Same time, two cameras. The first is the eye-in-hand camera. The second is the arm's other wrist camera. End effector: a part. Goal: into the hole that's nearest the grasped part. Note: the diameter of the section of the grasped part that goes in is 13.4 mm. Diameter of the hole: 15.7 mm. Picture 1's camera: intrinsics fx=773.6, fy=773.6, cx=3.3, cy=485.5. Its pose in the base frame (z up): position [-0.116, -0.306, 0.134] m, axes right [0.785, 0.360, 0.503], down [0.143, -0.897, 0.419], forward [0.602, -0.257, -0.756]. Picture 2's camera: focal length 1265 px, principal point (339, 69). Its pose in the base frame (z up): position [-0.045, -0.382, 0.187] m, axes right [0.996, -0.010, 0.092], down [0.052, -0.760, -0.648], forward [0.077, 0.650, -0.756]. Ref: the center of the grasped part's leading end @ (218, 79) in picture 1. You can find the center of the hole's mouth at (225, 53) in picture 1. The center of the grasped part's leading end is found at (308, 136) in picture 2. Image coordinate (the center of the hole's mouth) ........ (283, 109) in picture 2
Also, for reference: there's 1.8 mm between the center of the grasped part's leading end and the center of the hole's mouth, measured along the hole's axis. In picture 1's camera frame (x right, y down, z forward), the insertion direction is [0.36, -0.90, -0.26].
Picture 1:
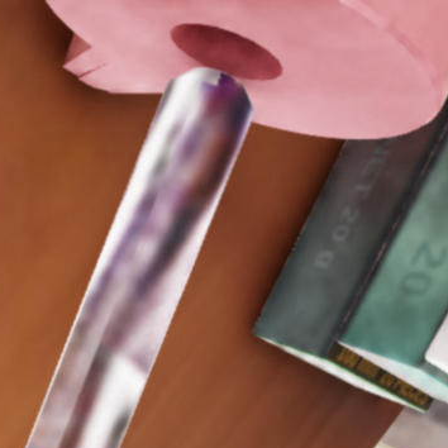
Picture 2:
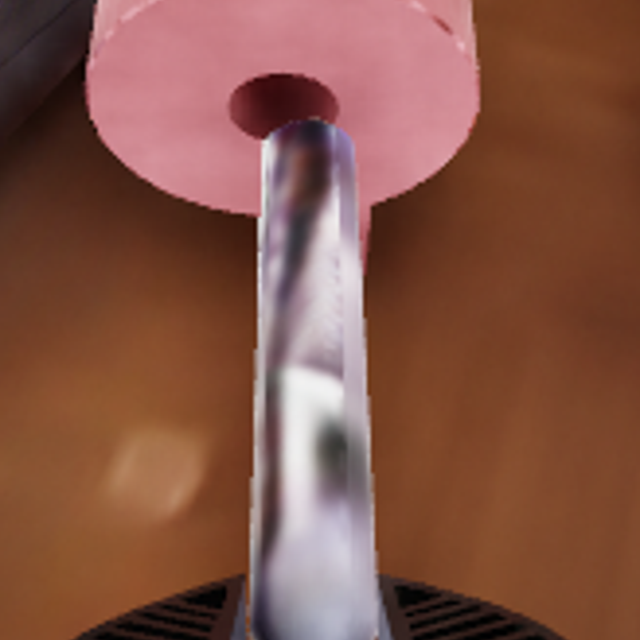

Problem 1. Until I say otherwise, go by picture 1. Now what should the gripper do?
Shift the part 5.4 mm toward the camera. Then guide it straight in.
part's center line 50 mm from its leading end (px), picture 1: (86, 411)
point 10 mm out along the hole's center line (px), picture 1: (193, 129)
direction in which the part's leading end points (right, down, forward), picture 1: [0.34, -0.91, -0.25]
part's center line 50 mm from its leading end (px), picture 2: (312, 470)
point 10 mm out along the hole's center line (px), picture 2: (282, 166)
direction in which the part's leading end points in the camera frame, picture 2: [-0.02, -0.75, 0.66]
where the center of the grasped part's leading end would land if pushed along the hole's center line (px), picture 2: (308, 126)
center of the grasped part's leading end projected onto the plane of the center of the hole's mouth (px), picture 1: (223, 66)
